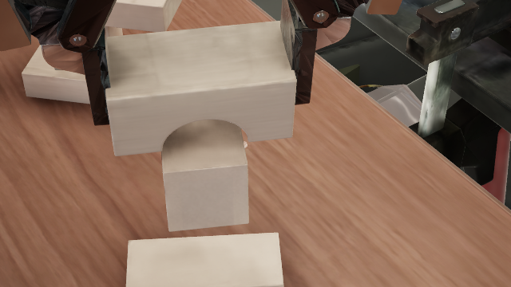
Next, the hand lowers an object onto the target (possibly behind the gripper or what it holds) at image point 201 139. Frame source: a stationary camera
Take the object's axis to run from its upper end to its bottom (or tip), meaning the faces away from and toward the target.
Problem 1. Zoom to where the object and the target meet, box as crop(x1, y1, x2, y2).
crop(90, 0, 350, 260)
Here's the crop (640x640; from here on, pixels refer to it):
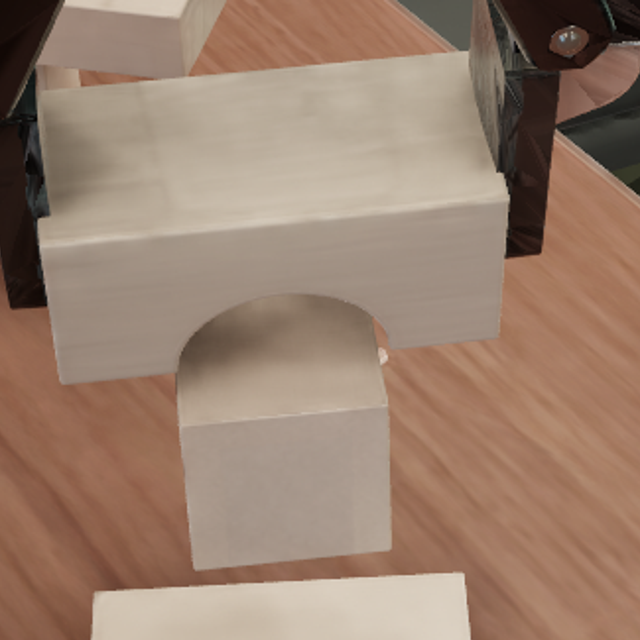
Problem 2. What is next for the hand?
Tilt the object's upper end 9 degrees away from the camera, pivoting on its bottom. Move the object 4.8 mm towards the camera. Then push it straight on.
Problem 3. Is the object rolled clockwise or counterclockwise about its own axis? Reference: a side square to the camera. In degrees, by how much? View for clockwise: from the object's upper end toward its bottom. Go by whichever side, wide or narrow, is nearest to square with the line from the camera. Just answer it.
5 degrees counterclockwise
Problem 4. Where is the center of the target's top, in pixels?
(274, 344)
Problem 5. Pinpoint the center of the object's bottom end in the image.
(270, 286)
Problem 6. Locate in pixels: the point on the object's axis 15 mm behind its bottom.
(267, 213)
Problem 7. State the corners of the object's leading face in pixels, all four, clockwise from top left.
(47, 234), (464, 192), (500, 340), (59, 388)
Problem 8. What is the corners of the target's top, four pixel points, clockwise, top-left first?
(164, 287), (365, 269), (391, 405), (176, 426)
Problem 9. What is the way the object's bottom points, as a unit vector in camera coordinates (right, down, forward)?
[-0.02, 0.65, 0.76]
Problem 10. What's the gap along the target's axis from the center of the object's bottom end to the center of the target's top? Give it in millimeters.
6.7 mm
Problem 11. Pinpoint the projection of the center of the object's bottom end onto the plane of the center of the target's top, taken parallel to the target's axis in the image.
(272, 323)
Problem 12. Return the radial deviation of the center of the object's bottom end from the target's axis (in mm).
4.8
